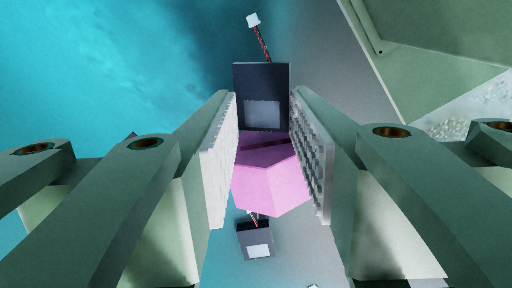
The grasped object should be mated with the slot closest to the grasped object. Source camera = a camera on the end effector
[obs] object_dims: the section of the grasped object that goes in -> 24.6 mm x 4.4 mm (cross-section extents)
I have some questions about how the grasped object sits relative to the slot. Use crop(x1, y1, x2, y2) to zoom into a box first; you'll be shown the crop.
crop(160, 0, 350, 190)
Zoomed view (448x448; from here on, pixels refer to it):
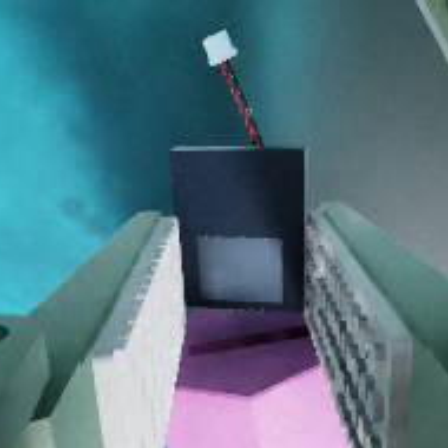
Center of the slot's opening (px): (248, 340)
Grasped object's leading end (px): (244, 305)
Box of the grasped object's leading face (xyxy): [182, 298, 307, 313]
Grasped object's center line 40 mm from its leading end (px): (235, 90)
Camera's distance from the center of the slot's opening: 12.9 cm
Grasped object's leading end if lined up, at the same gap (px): (241, 306)
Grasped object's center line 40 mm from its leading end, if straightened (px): (201, 95)
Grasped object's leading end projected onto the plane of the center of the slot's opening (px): (251, 339)

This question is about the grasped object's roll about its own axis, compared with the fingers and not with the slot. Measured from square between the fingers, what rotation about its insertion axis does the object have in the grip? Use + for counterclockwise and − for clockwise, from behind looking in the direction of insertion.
-15°

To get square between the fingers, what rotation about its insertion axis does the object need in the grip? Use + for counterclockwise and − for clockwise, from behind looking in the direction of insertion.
15°

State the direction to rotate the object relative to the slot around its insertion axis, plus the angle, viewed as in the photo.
counterclockwise, 14°

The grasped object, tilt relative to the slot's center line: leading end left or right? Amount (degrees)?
Left, 9 deg

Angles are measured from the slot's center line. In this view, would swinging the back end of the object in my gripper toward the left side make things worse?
No
